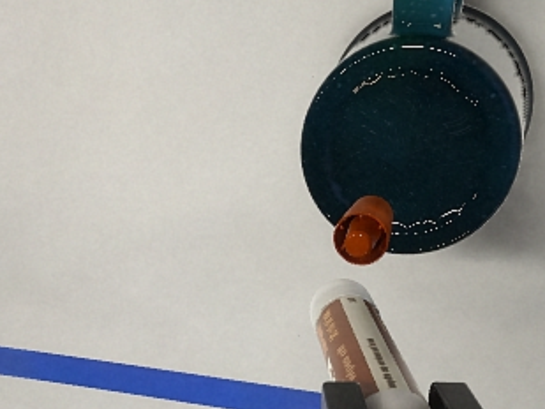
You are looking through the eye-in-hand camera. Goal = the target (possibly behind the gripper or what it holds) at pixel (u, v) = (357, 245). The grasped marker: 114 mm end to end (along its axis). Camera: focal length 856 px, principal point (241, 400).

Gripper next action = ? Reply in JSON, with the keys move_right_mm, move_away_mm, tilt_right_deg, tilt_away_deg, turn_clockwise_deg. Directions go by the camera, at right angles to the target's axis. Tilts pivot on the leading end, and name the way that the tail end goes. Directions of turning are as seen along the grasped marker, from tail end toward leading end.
{"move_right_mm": -3.2, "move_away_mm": -4.2, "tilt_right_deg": -13, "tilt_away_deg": 14, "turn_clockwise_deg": 0}
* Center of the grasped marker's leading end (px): (341, 308)
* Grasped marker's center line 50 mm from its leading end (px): (367, 372)
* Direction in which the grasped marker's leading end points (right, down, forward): [-0.02, -0.39, 0.92]
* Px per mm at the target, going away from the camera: 3.0
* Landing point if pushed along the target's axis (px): (362, 260)
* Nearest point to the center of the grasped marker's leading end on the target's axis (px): (336, 292)
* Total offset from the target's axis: 5.3 mm
